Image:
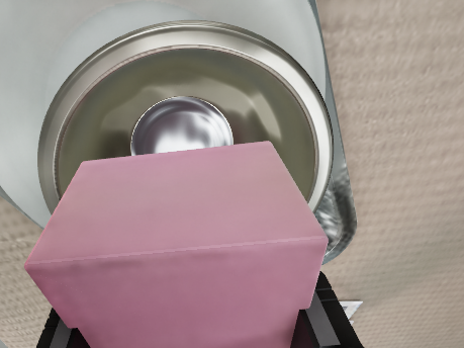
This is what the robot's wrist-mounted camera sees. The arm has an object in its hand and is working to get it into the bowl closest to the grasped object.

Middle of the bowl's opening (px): (189, 199)
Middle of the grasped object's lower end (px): (186, 223)
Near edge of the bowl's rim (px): (170, 46)
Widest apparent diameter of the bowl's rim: 267 px
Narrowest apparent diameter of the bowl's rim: 235 px
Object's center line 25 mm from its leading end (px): (187, 262)
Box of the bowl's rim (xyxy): [54, 47, 318, 282]
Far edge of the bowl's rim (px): (199, 281)
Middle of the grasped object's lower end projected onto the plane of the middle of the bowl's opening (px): (184, 205)
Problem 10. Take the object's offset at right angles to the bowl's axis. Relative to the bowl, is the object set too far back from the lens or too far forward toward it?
Too far back from the lens, 3.2 mm.
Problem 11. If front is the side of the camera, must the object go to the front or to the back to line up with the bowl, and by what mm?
To the front, 3.2 mm.
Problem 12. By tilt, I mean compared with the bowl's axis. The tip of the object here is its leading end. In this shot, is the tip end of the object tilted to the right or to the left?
It's tilted to the right.
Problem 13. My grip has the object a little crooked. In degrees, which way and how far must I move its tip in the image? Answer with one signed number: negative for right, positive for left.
3.1°
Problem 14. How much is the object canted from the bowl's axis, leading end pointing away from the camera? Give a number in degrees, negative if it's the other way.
1.0
